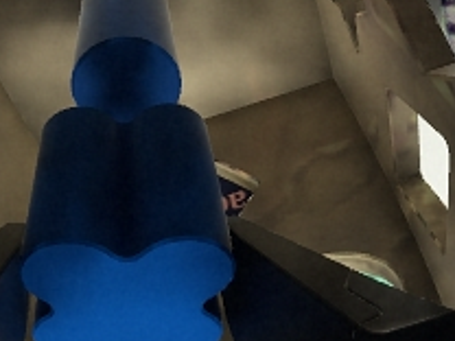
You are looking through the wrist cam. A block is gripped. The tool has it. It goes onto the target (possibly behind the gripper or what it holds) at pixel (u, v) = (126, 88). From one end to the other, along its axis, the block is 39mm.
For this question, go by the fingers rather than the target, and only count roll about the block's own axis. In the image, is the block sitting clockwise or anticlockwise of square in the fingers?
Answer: anticlockwise

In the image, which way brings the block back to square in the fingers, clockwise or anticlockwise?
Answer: clockwise

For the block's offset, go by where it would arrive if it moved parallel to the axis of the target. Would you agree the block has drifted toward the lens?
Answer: No
